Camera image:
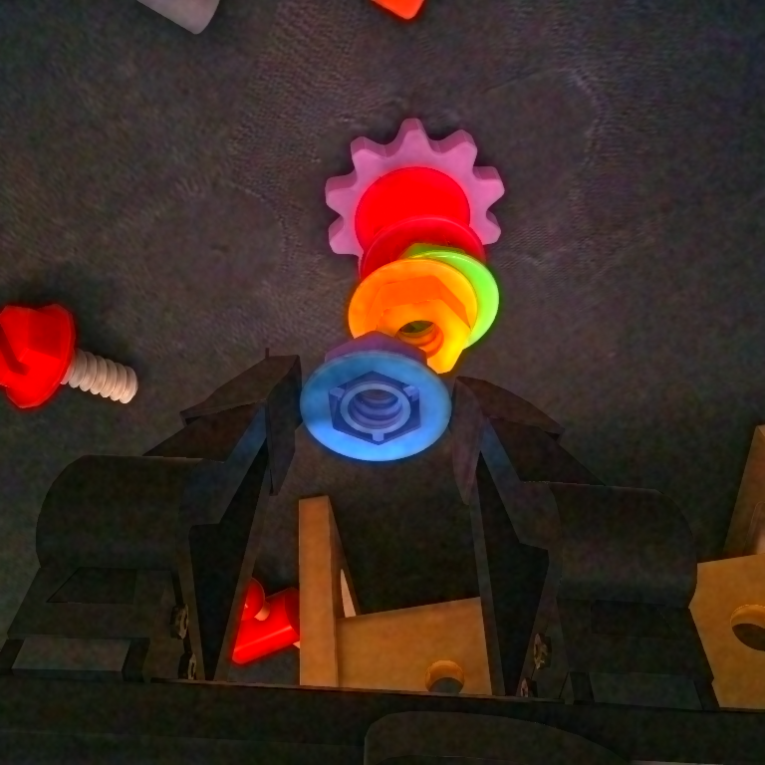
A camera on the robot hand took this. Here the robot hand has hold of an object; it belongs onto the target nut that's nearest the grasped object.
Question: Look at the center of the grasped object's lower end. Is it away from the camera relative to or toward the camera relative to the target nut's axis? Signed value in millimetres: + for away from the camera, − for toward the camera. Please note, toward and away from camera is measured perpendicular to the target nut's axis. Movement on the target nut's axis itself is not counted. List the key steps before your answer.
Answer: Leading end at [377, 374], target nut at [419, 341]
Gap along the axis ≈ 11.9 mm
Pushed straight on, it lands at [373, 343]
Its miss has a component of 5.6 px toward the camera
Scale that way ≈ 3.11 px/mm
Offset = 5.6 / 3.11 = 1.8 mm
=> -1.8

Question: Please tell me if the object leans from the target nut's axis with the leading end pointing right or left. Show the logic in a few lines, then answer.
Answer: Leading end at [377, 374]
10 mm back along its center line: [375, 403]
If it were straight, that would be at [380, 402]
The difference has a component of 5.1 px left
At about 4.35 px/mm, that's 5.1 / 4.35 = 1.2 mm
Its rear end leans asin(1.2 / 10) = 7° that way, so its leading end points right
=> right

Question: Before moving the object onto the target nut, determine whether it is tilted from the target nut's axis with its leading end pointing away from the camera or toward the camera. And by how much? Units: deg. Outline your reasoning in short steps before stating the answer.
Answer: If it were straight, the object would be seen about 41° from end-on
It's seen about 42° from end-on
Its rear end leans 42 - 41 = 1° away from the camera, so its leading end points toward the camera
=> toward, 1°

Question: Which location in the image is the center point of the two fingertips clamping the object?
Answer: [375, 375]

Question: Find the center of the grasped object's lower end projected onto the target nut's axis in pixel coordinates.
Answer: [425, 372]
